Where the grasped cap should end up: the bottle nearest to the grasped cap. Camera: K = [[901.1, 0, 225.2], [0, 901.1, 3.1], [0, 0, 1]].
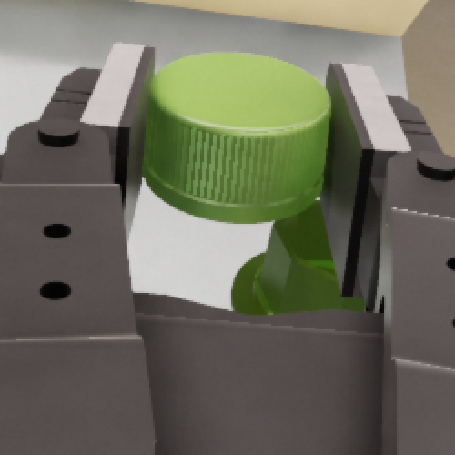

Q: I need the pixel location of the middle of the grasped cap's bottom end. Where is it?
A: [232, 172]
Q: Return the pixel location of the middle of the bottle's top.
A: [346, 240]
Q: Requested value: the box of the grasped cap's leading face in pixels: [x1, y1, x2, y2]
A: [141, 128, 322, 224]
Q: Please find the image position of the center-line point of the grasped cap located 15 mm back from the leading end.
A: [240, 91]
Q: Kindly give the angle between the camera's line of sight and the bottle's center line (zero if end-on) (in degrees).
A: 57°
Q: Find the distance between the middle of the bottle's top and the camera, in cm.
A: 15.7 cm
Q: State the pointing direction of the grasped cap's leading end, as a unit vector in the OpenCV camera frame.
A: [-0.08, 0.93, 0.35]
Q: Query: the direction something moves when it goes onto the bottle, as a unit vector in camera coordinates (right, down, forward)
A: [-0.18, 0.92, 0.35]
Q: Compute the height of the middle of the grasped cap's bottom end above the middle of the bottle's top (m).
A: 0.0070 m
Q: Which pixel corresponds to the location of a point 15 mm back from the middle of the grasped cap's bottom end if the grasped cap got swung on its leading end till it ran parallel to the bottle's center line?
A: [249, 92]
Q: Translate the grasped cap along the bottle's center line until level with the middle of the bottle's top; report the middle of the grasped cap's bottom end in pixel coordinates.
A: [224, 207]
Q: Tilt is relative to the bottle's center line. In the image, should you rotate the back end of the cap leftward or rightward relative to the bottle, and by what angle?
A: Rightward, 6°
